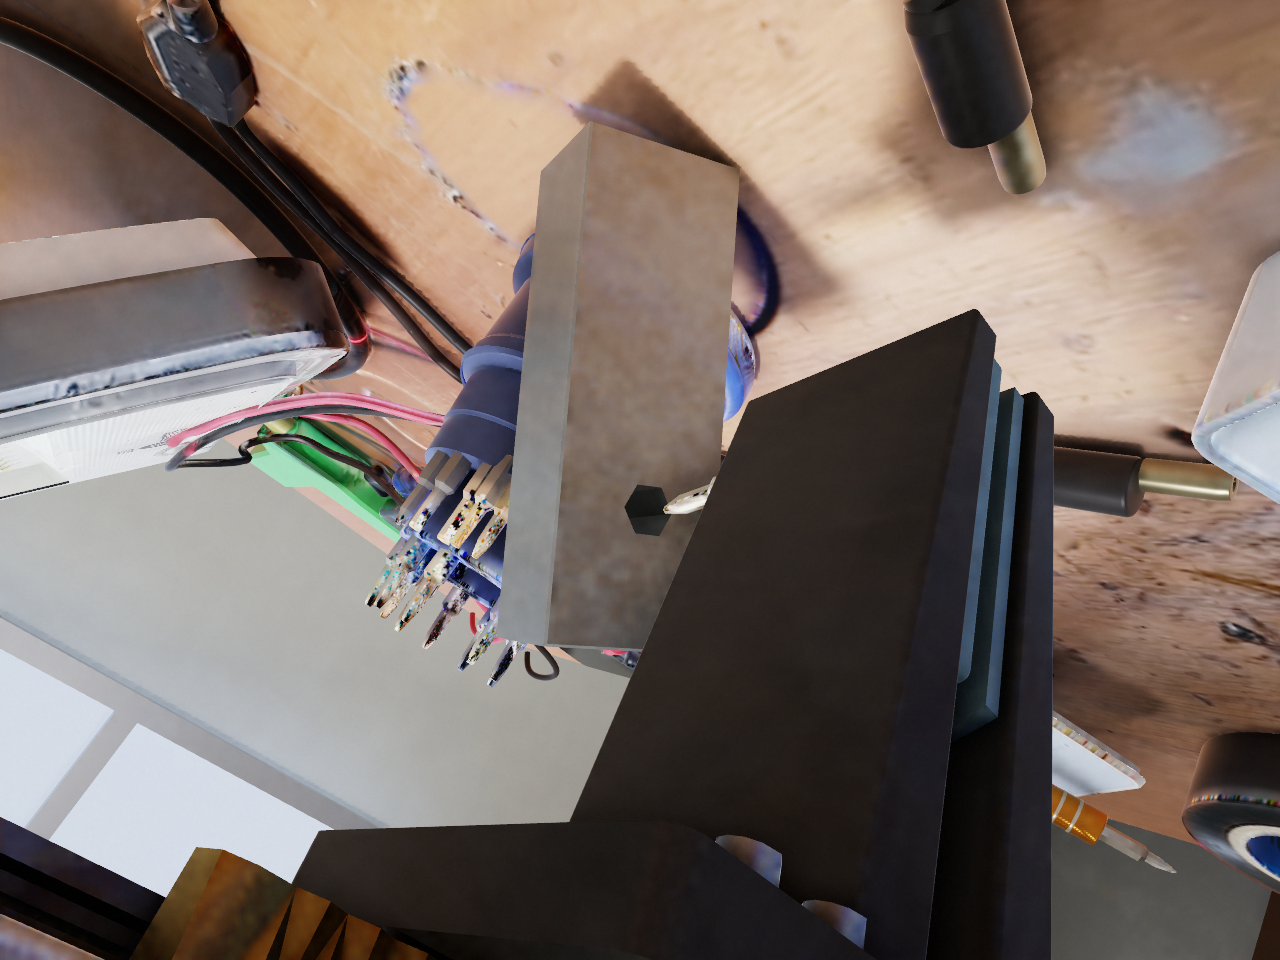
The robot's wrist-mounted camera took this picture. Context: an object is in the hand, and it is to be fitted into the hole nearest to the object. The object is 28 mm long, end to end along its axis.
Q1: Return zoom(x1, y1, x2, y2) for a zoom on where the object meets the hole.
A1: zoom(600, 460, 740, 600)
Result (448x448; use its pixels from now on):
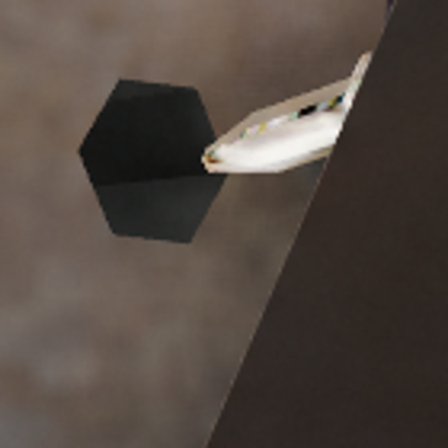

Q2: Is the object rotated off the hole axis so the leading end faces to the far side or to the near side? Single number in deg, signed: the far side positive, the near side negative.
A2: -19.5

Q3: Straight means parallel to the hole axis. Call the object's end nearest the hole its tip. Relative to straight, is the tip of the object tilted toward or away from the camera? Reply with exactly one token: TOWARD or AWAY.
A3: TOWARD

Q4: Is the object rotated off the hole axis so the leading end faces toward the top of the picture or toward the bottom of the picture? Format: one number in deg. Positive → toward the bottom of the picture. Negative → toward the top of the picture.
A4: 10.0

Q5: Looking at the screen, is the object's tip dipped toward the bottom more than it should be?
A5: Yes

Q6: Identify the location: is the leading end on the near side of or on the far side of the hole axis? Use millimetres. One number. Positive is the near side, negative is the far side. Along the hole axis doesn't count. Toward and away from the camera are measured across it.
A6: -1

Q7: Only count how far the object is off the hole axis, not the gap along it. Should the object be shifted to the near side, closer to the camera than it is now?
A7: Yes

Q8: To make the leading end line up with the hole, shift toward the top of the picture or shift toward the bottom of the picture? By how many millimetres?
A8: 0 mm

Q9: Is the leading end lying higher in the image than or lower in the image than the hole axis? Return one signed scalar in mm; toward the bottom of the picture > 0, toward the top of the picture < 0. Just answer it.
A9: 0
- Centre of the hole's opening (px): (154, 161)
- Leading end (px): (208, 162)
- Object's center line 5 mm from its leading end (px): (292, 131)
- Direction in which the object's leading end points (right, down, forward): [-0.69, 0.28, 0.66]
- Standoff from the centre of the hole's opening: 3 mm
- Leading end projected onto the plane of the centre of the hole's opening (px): (175, 165)
